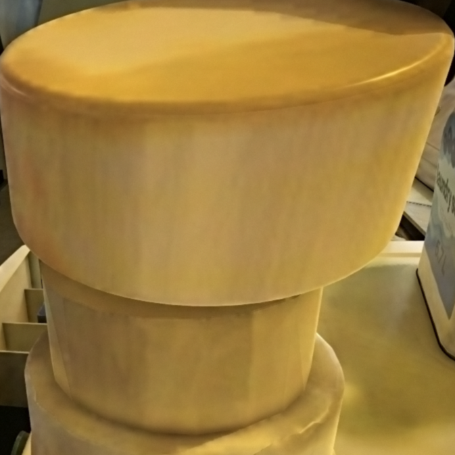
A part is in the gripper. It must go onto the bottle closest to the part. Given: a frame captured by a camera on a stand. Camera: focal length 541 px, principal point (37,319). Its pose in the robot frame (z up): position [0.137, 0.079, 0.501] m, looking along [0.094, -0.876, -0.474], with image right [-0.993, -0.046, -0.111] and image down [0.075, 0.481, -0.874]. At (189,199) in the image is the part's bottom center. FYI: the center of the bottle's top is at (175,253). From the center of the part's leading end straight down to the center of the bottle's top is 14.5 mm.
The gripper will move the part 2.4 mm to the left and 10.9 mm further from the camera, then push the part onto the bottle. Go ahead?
Not yet. Swing the part's back end 3° to the left and 11° further from the camera, pivoting on its bottom. Then make that move, and guide it straight on.

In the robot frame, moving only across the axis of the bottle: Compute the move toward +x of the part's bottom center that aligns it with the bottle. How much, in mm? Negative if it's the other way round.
0.4

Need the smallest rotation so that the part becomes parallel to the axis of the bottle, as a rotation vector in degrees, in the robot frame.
[12, 0, 0]

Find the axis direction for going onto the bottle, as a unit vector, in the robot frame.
[0.00, 0.00, -1.00]

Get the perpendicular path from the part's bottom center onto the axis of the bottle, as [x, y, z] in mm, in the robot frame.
[0.4, -11.2, 0.0]

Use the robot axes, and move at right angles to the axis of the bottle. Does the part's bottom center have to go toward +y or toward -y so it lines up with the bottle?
-y
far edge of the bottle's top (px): (177,209)
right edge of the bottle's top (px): (325,251)
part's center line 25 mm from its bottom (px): (202,42)
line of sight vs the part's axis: 62°
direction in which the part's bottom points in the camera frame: [0.11, 0.76, 0.64]
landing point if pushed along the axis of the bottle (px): (187,275)
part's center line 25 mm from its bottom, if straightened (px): (193,37)
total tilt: 12°
